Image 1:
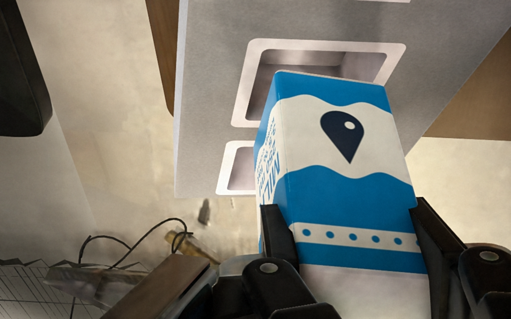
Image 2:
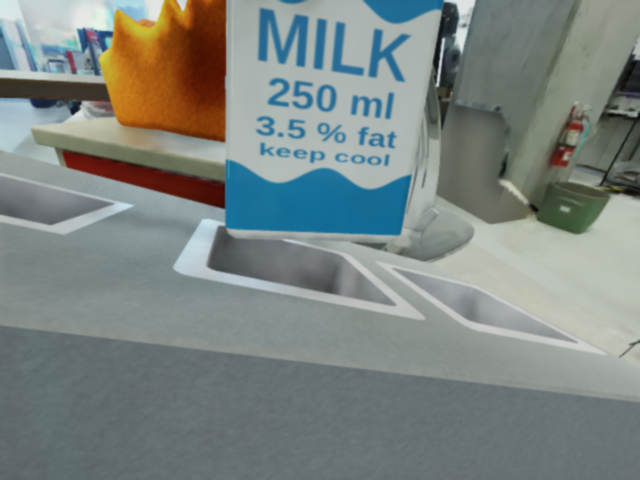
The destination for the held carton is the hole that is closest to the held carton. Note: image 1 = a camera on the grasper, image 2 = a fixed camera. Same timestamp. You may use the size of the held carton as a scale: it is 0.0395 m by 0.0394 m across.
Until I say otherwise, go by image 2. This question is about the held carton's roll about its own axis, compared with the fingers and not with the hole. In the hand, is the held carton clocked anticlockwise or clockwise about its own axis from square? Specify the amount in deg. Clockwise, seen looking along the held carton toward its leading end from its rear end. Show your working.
Across its leading end, its midline runs from [233, 217] to [371, 224]
Square in the fingers, that would run from [233, 221] to [366, 220]
So it's rolled about 12° clockwise
Answer: Clockwise, 12 degrees
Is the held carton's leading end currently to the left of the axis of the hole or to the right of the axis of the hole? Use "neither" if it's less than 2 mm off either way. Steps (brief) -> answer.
Leading end at [305, 221], hole at [294, 259]
Gap along the axis ≈ 11.4 mm
Pushed straight in, it lands at [294, 259]
Its miss has a component of 0.6 px to the left
Scale that way ≈ 3.55 px/mm
Offset = 0.6 / 3.55 = 0.2 mm
Answer: neither
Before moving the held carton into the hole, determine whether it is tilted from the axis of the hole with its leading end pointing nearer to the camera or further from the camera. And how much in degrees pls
Further, 8 degrees
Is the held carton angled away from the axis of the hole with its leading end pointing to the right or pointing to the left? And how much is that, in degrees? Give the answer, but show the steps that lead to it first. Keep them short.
Leading end at [305, 221]
30 mm back along its center line: [316, 103]
If it were straight, that would be at [339, 111]
The difference has a component of 23.7 px to the left
At about 3.97 px/mm, that's 23.7 / 3.97 = 6.0 mm
Its rear end leans asin(6.0 / 30) = 12° that way, so its leading end points to the right
Answer: Right, 12 degrees
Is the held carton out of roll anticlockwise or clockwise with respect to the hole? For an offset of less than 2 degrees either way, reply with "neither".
Clockwise
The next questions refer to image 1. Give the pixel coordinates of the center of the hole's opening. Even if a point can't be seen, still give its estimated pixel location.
[311, 89]
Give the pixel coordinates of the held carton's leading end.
[315, 114]
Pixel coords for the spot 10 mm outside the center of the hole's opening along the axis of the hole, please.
[315, 111]
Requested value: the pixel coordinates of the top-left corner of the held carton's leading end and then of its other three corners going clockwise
[275, 66], [384, 81], [348, 155], [253, 144]
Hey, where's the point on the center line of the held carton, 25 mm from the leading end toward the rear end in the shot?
[323, 166]
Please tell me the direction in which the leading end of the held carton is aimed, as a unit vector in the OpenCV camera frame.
[-0.04, -0.75, 0.66]
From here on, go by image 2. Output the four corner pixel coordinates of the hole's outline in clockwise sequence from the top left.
[218, 224], [340, 254], [401, 308], [204, 268]
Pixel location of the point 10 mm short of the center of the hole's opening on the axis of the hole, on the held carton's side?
[305, 225]
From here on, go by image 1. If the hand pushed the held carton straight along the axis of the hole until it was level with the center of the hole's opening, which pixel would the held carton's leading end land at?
[310, 88]
